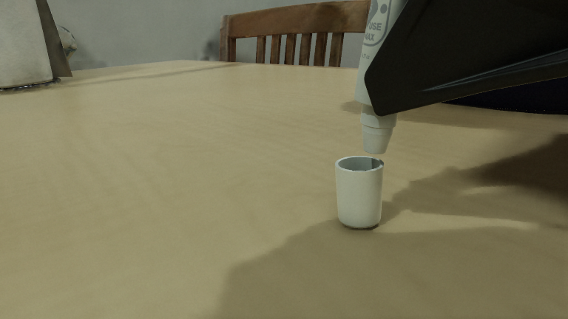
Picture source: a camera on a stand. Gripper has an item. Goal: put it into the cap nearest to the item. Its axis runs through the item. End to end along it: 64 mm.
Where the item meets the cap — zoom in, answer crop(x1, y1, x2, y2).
crop(290, 80, 430, 220)
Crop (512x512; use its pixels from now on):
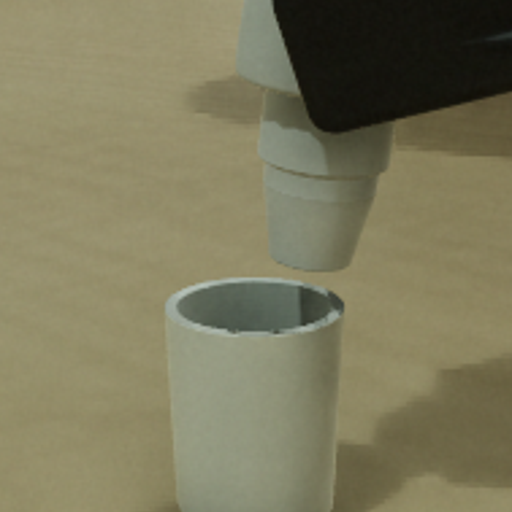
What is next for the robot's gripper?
Tilt the item's tail end 6 deg left, pivoting on its bottom. Move the item 4.6 mm left. Then guide it straight in.
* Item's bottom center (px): [309, 263]
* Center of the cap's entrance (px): [253, 305]
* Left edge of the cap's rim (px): [177, 305]
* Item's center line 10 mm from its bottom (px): [324, 147]
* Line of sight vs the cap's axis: 71 deg
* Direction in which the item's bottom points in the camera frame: [-0.04, 0.93, 0.36]
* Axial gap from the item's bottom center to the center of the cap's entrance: 3.8 mm
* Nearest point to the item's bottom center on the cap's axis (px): [253, 263]
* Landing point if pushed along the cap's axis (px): [308, 305]
